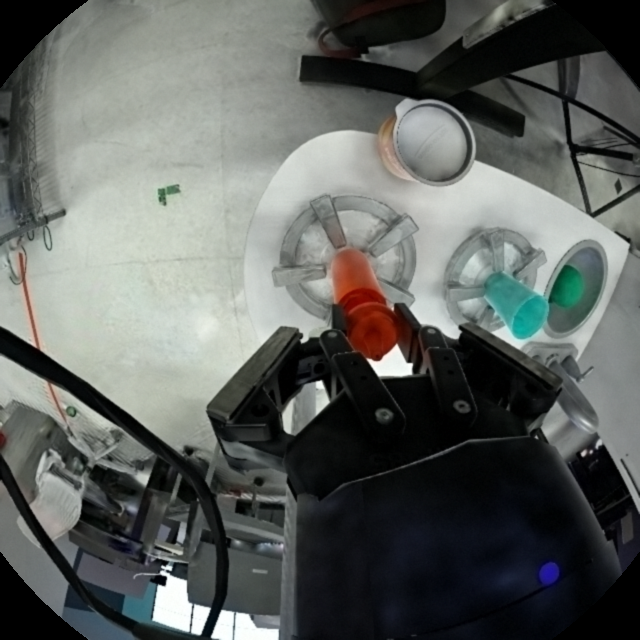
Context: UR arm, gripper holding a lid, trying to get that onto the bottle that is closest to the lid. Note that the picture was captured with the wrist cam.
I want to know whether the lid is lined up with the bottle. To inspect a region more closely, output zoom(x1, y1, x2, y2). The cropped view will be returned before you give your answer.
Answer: zoom(330, 270, 440, 380)
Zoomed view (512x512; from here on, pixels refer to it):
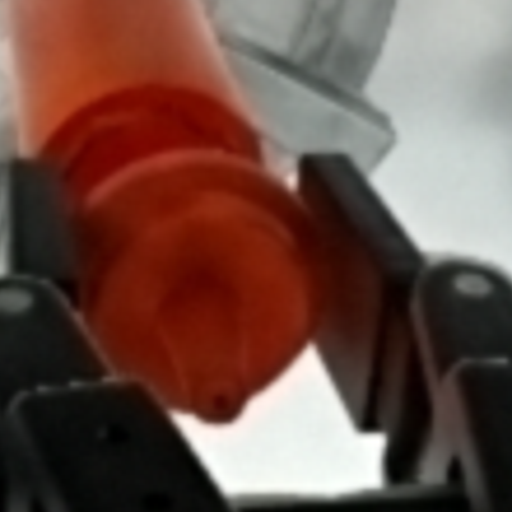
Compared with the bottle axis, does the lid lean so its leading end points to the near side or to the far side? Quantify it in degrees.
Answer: far side, 9°
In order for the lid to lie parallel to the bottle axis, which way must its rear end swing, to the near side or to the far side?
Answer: far side
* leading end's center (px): (188,275)
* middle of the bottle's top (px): (151,206)
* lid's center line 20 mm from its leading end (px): (214,349)
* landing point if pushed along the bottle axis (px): (166,203)
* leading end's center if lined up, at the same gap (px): (171,278)
